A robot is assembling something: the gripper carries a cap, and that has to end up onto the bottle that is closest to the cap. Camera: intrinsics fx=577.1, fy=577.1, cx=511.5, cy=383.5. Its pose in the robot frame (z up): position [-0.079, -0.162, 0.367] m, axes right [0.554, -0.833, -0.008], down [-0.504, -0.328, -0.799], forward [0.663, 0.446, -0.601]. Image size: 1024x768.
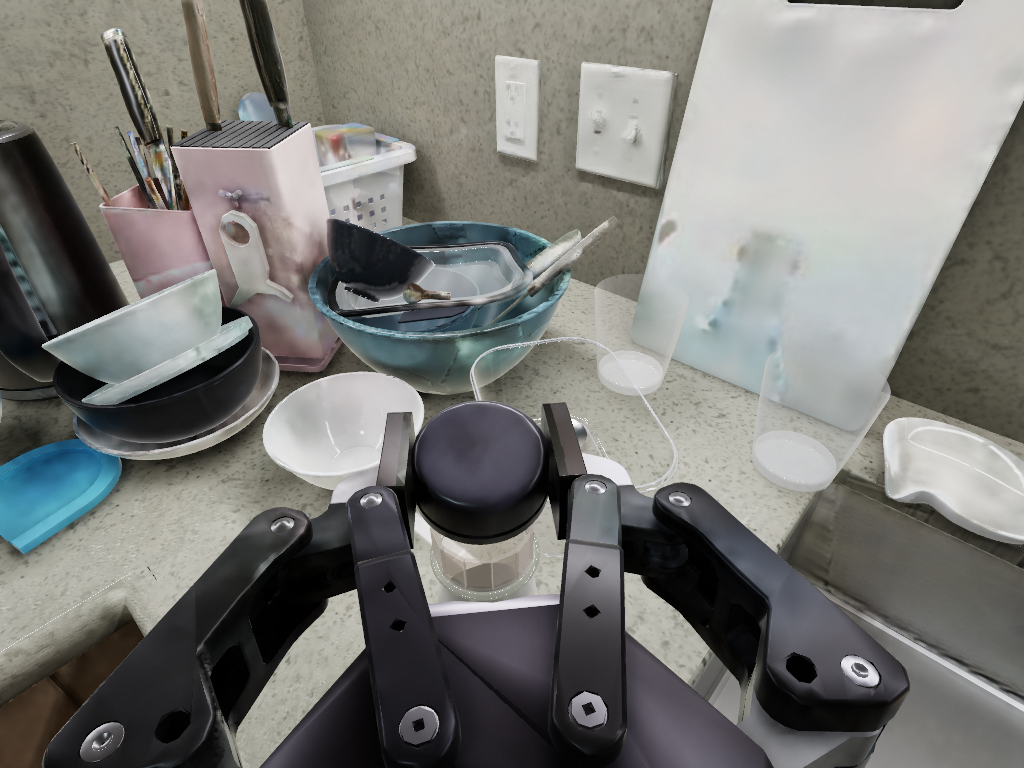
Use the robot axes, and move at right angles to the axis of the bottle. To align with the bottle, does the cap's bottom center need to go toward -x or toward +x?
+x
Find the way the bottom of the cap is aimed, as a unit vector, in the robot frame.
[0.13, 0.13, -0.98]
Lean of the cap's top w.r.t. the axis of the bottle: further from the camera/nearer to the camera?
Nearer
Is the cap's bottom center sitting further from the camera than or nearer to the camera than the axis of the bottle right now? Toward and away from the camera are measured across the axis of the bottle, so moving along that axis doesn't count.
Nearer
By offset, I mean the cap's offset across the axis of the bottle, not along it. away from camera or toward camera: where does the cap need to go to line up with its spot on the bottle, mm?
away from camera, 6.2 mm
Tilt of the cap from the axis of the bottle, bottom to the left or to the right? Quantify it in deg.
Left, 1 degree
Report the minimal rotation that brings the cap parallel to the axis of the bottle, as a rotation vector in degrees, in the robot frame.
[-7, 8, 0]
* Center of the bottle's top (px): x=482, y=519
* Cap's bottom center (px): x=481, y=483
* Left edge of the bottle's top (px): x=430, y=523
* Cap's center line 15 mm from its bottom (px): x=480, y=454
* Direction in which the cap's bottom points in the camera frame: [-0.02, 0.68, 0.74]
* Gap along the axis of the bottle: 24.0 mm
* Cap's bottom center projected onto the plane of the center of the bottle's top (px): x=484, y=533
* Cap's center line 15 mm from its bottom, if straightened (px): x=479, y=447
